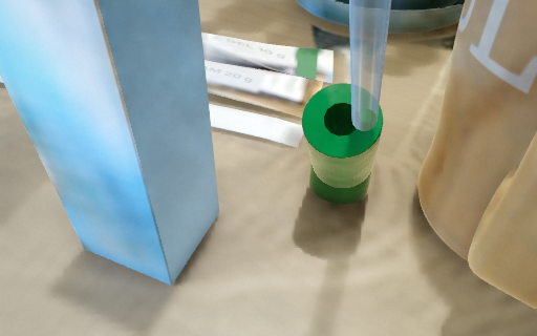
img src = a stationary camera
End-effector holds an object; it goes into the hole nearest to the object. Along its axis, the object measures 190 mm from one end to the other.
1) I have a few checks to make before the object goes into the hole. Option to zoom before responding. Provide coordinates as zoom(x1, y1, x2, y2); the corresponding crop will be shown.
zoom(320, 50, 460, 190)
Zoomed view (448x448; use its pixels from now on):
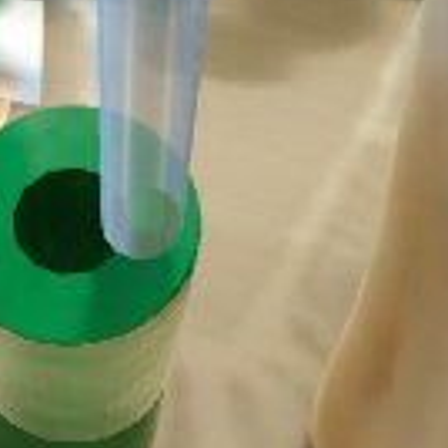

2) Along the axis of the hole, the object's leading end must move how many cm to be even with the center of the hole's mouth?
0.4 cm

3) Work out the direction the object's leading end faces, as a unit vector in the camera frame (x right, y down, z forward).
[0.19, 0.29, 0.94]

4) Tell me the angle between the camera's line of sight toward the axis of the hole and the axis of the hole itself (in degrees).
22 deg

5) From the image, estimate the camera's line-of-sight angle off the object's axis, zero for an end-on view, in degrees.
23 deg

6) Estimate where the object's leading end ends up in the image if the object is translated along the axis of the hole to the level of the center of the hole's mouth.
(140, 236)

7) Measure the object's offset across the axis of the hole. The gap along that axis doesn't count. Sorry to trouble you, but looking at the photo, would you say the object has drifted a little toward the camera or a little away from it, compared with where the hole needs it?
toward

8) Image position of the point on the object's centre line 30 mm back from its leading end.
(149, 73)

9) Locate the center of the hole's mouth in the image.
(69, 220)

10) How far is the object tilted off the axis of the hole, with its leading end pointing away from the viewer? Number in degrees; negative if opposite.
-1

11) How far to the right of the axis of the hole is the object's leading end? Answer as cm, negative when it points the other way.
0.7

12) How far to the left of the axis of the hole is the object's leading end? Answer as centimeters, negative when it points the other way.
-0.7

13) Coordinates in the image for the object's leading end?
(141, 222)

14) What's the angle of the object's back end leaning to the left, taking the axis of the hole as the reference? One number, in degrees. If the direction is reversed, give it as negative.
1
